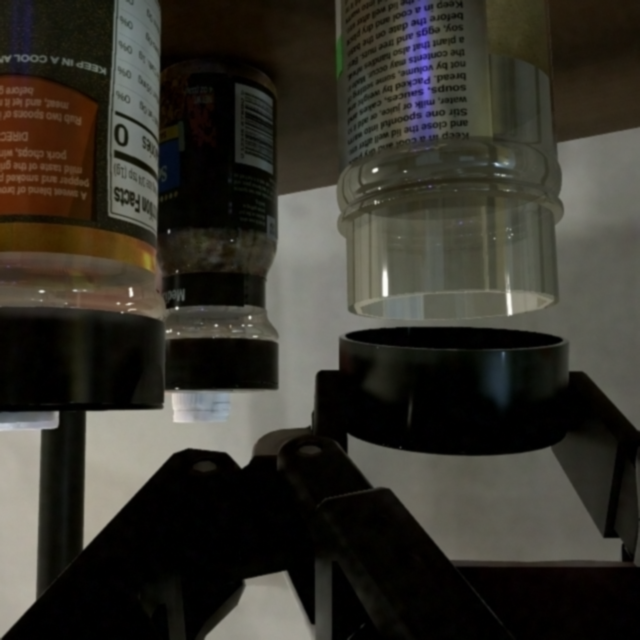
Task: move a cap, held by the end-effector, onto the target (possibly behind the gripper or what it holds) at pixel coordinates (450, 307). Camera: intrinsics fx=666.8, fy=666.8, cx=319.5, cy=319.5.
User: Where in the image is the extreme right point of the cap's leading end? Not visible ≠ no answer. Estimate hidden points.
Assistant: (568, 338)

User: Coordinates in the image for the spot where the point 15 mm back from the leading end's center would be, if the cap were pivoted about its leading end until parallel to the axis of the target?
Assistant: (453, 398)

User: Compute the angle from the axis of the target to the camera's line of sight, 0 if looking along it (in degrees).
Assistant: 81.8°

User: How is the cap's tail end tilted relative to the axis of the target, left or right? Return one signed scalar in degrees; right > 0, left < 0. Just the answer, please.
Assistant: -3.1

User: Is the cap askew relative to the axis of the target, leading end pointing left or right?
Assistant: Right

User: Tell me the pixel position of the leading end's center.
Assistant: (450, 336)

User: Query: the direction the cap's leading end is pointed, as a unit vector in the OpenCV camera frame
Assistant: [0.00, -1.00, -0.08]

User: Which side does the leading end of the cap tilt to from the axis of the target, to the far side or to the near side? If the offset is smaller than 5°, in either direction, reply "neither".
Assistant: Near side

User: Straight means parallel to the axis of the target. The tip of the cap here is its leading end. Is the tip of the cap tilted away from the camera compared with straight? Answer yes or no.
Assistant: no

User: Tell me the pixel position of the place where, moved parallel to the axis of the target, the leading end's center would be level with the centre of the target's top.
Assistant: (449, 306)
